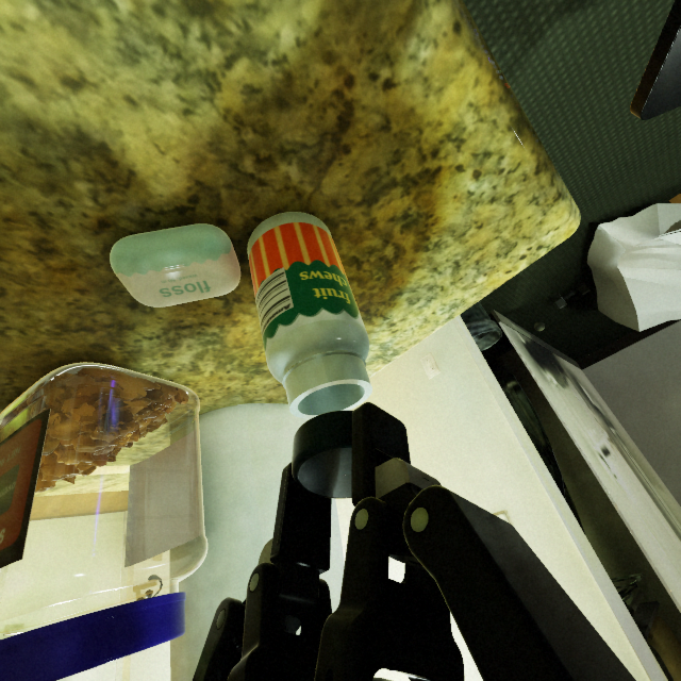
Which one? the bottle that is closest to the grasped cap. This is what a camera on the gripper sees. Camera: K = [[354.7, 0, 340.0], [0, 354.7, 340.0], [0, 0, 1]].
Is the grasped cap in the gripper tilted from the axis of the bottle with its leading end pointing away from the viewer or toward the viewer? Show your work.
If it were straight, the grasped cap would be seen about 74° from end-on
It's seen about 56° from end-on
Its rear end leans 74 - 56 = 18° toward the viewer, so its leading end points away from the viewer
So: Away
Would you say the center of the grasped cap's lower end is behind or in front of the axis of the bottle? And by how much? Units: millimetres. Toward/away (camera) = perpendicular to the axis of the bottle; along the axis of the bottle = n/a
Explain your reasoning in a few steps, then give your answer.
Leading end at (343, 441), bottle at (331, 400)
Gap along the axis ≈ 20.5 mm
Pushed straight on, it lands at (330, 396)
Its miss has a component of 4.3 px toward the viewer
Scale that way ≈ 0.9 px/mm
Offset = 4.3 / 0.9 = 4.8 mm
So: In front, 4.8 mm
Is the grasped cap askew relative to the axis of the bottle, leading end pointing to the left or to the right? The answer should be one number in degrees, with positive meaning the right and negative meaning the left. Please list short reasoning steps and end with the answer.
Leading end at (343, 441)
10 mm back along its center line: (344, 463)
If it were straight, that would be at (350, 466)
The difference has a component of 4.6 px to the left
At about 2.58 px/mm, that's 4.6 / 2.58 = 1.8 mm
Its rear end leans asin(1.8 / 10) = 10° that way, so its leading end points to the right
So: 10
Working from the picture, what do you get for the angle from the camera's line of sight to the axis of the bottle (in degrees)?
67°
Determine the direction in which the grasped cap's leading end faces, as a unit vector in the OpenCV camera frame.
[-0.04, -0.64, 0.77]
